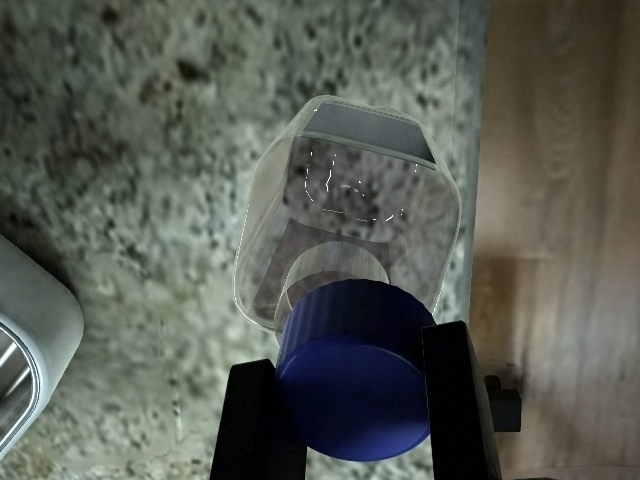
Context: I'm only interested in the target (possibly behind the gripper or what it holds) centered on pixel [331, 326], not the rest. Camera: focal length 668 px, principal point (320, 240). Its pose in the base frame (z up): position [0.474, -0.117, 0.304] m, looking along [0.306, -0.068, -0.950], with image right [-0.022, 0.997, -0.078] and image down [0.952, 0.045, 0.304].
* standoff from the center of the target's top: 14 mm
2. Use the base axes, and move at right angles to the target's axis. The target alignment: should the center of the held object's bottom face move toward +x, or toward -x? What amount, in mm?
3 mm +x
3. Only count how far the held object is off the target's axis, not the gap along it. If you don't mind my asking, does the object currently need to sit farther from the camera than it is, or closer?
farther
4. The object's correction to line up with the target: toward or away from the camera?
Away
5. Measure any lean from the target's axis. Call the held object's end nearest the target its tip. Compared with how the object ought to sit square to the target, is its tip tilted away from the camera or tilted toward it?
Toward it
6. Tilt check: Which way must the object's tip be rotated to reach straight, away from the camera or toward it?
The tip must be rotated 12.1° away from the camera.
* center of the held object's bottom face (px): (361, 345)
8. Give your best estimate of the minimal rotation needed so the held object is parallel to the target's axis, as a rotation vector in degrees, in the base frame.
[-1, -12, 0]
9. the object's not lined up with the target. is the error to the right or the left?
to the right
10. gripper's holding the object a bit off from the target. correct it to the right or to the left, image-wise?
to the left
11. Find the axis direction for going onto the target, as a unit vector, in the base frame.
[0.00, 0.00, -1.00]
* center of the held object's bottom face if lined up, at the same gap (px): (327, 356)
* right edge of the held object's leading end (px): (440, 353)
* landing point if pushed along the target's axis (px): (362, 316)
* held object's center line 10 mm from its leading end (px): (358, 379)
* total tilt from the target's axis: 12.1 degrees
